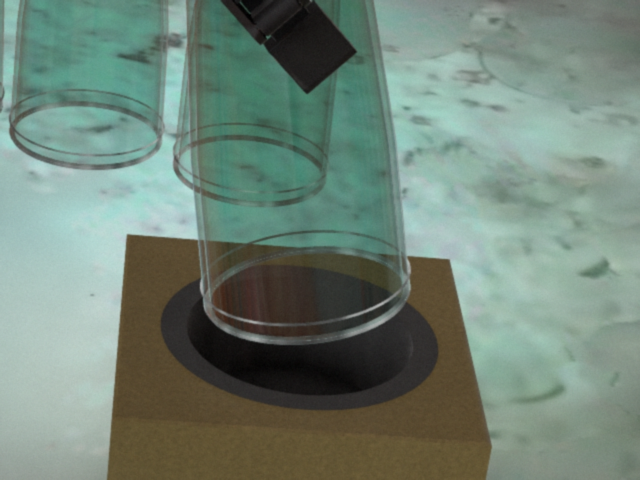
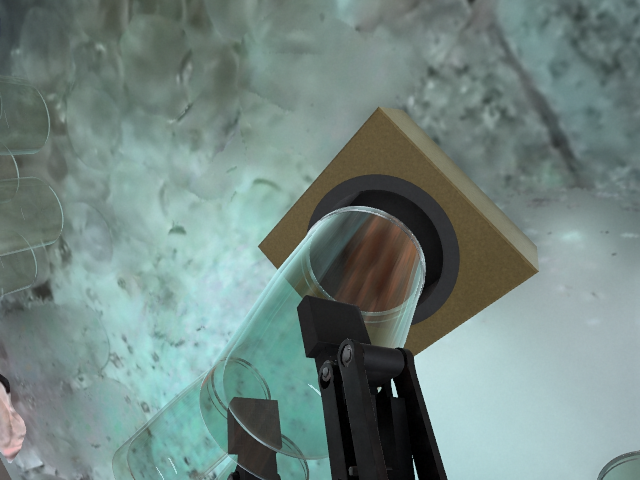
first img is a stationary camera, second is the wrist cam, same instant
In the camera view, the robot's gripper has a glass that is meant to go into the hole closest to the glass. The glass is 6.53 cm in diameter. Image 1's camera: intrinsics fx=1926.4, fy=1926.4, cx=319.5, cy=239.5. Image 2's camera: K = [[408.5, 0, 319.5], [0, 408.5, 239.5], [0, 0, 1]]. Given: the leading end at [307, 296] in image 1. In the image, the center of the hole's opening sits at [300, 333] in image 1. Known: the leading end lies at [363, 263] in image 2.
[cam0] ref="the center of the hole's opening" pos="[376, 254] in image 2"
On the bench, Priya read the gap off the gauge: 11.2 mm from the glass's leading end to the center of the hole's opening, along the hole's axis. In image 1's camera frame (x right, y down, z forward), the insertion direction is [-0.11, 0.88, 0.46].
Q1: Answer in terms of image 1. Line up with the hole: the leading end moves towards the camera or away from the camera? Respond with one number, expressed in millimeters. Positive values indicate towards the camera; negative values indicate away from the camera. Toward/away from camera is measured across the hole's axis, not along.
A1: 3.9
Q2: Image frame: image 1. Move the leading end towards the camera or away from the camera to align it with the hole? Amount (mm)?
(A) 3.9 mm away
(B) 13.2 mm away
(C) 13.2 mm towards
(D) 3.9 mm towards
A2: D
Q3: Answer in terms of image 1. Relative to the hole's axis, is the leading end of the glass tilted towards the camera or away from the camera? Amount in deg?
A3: towards, 2.2°
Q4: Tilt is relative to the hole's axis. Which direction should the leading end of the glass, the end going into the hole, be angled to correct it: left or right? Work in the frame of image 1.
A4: left
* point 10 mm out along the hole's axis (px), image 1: [303, 305]
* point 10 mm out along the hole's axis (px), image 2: [370, 259]
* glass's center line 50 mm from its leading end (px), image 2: [333, 317]
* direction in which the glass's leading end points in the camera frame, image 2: [0.34, -0.41, 0.85]
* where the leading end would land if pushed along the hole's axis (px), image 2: [370, 257]
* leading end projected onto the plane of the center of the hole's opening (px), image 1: [303, 327]
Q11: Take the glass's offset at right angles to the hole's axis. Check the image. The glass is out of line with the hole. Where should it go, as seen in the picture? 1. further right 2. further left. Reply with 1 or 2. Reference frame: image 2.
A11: 1
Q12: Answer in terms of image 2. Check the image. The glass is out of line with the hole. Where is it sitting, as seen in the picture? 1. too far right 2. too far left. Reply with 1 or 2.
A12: 2
